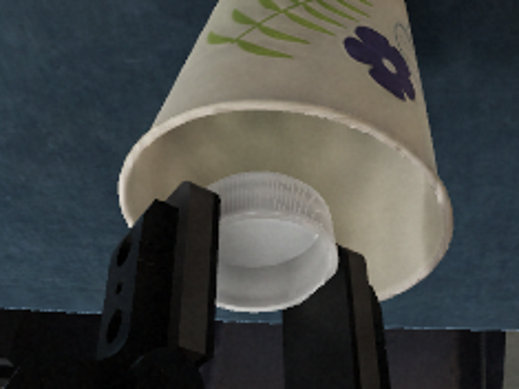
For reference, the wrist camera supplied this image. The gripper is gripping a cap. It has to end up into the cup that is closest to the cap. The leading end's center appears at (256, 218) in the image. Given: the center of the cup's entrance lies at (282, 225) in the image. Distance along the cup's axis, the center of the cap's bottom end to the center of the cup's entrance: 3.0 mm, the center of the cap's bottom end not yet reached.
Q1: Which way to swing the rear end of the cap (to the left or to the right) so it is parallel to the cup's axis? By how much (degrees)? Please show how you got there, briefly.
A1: Leading end at (256, 218)
10 mm back along its center line: (258, 254)
If it were straight, that would be at (249, 256)
The difference has a component of 8.6 px to the right
At about 4.85 px/mm, that's 8.6 / 4.85 = 1.8 mm
Its rear end leans asin(1.8 / 10) = 10° that way, so its leading end points to the left
Final answer: 10° left
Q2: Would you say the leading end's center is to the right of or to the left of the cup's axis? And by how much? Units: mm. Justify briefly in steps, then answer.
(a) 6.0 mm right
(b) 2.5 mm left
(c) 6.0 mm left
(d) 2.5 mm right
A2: Leading end at (256, 218), cup at (282, 225)
Gap along the axis ≈ 3.0 mm
Pushed straight in, it lands at (258, 207)
Its miss has a component of 27.3 px to the left
Scale that way ≈ 4.55 px/mm
Offset = 27.3 / 4.55 = 6.0 mm
Final answer: c
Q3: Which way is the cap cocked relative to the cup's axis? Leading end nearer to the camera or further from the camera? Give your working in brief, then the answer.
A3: If it were straight, the cap would be seen about 53° from end-on
It's seen about 48° from end-on
Its rear end leans 53 - 48 = 5° nearer to the camera, so its leading end points further from the camera
Final answer: Further
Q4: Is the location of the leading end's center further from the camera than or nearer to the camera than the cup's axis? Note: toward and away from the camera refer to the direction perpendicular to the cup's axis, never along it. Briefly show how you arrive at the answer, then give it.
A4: Leading end at (256, 218), cup at (282, 225)
Gap along the axis ≈ 3.0 mm
Pushed straight in, it lands at (258, 207)
Its miss has a component of 13.5 px nearer to the camera
Scale that way ≈ 2.78 px/mm
Offset = 13.5 / 2.78 = 4.9 mm
Final answer: Nearer
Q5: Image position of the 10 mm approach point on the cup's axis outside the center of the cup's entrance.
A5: (277, 262)
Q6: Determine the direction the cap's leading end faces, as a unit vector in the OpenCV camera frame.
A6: [-0.06, -0.77, 0.64]
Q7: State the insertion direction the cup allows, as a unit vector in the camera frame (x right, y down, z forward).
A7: [0.13, -0.81, 0.58]
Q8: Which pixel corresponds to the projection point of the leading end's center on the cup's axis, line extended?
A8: (281, 236)
